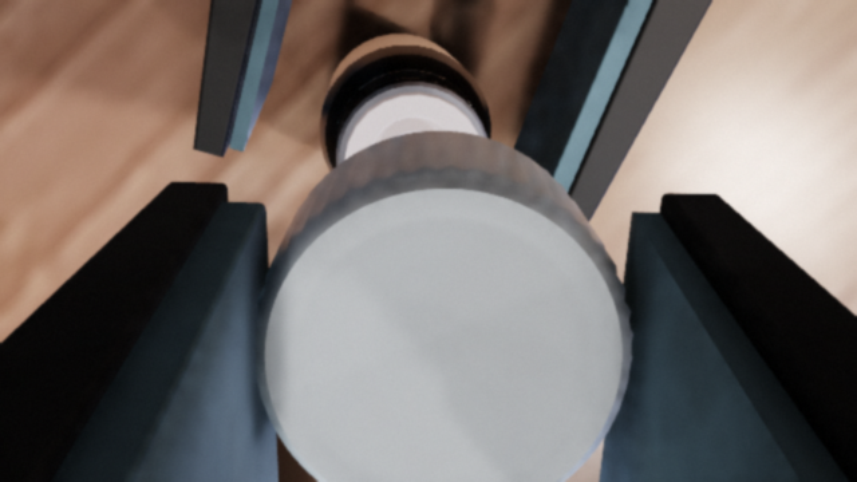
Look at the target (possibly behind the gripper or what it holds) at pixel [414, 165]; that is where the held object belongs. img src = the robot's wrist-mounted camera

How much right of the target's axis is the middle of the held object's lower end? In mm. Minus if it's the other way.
0
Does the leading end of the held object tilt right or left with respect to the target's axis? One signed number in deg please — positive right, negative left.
3
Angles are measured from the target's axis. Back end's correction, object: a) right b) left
a
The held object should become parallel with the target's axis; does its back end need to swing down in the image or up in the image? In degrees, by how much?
1° down
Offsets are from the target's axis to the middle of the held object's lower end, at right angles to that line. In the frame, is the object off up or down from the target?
down
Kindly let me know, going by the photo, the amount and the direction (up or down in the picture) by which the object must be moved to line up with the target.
Up, 4 mm
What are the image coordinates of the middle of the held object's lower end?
(438, 287)
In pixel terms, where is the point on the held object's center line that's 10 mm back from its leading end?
(441, 330)
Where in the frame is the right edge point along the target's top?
(485, 164)
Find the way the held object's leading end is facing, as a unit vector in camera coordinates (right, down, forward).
[-0.02, -0.27, 0.96]
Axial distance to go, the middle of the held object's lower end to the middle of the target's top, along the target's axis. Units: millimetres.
Hard to tell when looking along the axis: probably 25 to 37 mm. A look from the side would settle it.
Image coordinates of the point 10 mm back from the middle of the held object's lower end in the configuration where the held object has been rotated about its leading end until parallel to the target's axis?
(449, 332)
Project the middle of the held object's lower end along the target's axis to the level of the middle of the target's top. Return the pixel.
(415, 194)
